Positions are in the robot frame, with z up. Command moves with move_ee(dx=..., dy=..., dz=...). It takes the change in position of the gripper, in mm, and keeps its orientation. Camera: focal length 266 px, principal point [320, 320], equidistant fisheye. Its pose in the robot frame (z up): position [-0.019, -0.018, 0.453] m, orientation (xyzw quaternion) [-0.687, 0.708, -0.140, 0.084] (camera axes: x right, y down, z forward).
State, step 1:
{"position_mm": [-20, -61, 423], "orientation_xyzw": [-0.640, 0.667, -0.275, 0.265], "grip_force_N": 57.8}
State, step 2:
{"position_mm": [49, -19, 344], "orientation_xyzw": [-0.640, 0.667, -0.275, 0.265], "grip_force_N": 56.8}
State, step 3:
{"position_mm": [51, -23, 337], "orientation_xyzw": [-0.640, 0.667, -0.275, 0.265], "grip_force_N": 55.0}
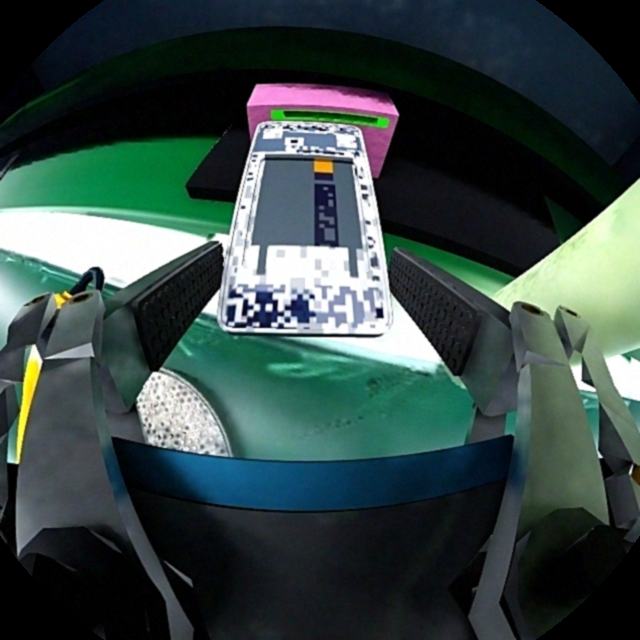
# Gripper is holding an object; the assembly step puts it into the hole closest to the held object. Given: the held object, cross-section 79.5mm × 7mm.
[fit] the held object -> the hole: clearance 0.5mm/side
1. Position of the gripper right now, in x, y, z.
[51, -23, 337]

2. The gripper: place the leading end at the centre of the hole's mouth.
move_ee(dx=22, dy=-19, dz=-2)
